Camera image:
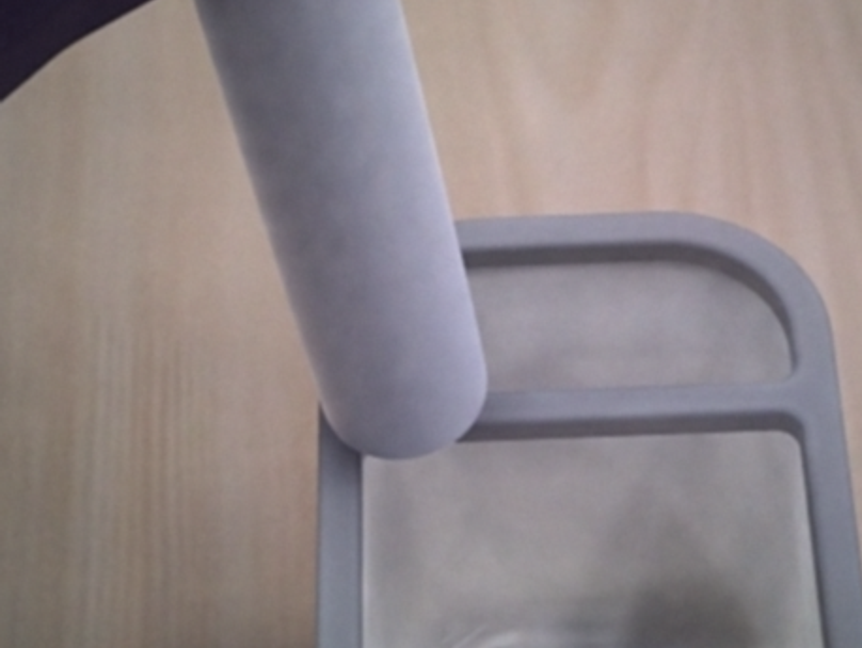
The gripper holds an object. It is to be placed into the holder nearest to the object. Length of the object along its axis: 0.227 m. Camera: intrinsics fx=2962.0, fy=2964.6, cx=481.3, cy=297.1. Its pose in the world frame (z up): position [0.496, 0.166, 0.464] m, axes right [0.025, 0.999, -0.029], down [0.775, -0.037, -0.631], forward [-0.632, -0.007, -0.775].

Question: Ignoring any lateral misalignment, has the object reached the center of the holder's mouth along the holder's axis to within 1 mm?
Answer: no
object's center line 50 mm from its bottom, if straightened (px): (387, 167)
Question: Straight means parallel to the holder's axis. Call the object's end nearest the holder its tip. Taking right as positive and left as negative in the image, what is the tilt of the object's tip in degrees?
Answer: 5.7°
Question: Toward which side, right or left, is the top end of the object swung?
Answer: left
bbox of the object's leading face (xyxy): [324, 325, 487, 464]
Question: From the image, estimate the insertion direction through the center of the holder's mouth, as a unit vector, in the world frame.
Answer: [0.00, 0.00, -1.00]
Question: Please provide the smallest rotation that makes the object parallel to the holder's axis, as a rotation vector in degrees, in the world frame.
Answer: [-6, -5, 0]
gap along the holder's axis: 5.0 mm
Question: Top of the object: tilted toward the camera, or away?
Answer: Toward
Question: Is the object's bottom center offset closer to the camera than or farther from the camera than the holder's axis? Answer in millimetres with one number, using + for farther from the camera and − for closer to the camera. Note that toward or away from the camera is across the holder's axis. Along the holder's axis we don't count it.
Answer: -17.9
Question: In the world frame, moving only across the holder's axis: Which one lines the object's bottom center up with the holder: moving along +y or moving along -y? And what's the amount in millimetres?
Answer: +y, 25.6 mm
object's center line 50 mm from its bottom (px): (351, 194)
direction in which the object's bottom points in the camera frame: [0.13, 0.56, 0.82]
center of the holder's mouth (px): (574, 312)
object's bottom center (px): (406, 393)
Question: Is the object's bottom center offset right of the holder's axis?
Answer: no
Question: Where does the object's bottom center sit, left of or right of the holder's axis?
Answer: left
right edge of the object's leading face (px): (487, 385)
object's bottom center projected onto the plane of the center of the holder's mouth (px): (407, 414)
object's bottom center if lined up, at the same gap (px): (574, 292)
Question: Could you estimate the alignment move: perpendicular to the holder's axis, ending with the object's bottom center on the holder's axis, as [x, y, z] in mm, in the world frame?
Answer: [-18.1, 25.6, 0.0]
